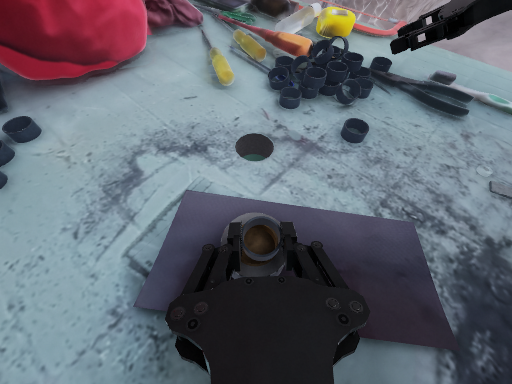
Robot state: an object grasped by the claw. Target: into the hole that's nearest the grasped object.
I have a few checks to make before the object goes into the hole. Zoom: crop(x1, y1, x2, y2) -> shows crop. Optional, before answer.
crop(200, 190, 300, 290)
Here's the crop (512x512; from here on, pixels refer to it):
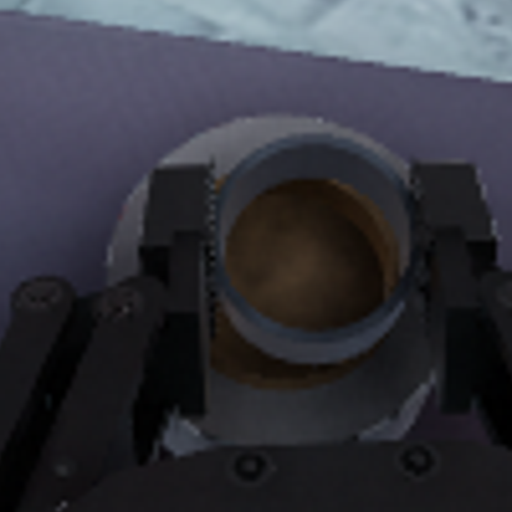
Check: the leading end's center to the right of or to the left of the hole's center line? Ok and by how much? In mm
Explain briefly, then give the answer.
Leading end at (312, 262), hole at (283, 269)
Gap along the axis ≈ 3.9 mm
Pushed straight in, it lands at (311, 271)
Its miss has a component of 27.5 px to the right
Scale that way ≈ 6.62 px/mm
Offset = 27.5 / 6.62 = 4.2 mm
So: 4.2 mm right
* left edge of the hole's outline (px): (175, 258)
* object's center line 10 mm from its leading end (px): (314, 242)
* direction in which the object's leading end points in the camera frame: [-0.01, 0.46, 0.89]
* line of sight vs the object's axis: 15°
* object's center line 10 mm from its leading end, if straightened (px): (315, 235)
